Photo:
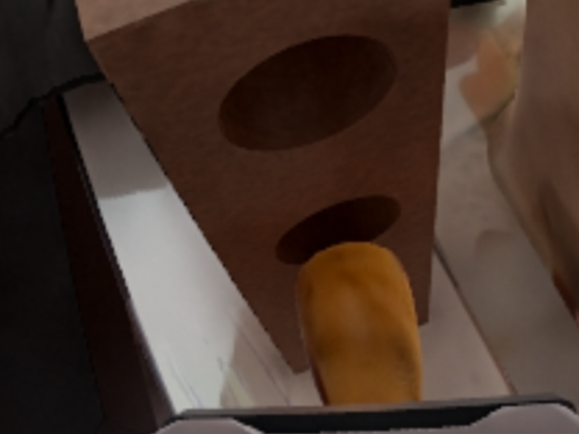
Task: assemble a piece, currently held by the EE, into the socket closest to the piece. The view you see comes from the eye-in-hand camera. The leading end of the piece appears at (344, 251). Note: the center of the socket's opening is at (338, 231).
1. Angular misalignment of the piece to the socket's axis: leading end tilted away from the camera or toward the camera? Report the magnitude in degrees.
Away, 1 degree
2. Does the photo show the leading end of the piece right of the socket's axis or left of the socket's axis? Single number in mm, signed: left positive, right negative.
+0.4
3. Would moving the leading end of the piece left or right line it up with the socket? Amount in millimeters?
Right, 0.4 mm
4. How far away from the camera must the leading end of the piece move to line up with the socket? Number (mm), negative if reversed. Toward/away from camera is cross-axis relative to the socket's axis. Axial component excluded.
-2.4
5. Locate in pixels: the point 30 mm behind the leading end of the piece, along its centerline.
(369, 380)
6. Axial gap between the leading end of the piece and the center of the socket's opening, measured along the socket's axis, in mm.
4.0 mm
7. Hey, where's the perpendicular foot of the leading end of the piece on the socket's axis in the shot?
(345, 247)
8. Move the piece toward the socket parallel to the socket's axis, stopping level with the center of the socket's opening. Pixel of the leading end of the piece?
(338, 236)
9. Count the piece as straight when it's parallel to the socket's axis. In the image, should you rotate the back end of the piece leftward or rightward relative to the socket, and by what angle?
Rightward, 11°
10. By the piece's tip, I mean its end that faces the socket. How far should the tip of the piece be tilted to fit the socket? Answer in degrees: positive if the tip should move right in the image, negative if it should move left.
-11°
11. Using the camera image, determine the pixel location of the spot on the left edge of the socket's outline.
(275, 257)
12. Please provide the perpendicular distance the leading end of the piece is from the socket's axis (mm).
2.4 mm
